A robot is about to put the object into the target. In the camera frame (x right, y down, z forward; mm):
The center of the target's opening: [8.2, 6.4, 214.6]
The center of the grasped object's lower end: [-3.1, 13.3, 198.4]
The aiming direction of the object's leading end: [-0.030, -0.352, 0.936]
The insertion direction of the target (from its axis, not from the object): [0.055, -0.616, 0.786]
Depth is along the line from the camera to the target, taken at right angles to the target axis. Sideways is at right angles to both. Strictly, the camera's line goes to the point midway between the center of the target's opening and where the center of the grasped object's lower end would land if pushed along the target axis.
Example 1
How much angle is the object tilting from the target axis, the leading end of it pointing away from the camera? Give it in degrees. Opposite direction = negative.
+18
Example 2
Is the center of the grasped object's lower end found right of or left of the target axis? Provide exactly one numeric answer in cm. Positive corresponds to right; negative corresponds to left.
-1.05
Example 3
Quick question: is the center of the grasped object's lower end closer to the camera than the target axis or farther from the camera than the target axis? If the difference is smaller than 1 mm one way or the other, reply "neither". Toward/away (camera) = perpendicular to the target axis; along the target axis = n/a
Closer
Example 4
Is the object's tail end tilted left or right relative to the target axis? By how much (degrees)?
Right, 4 deg
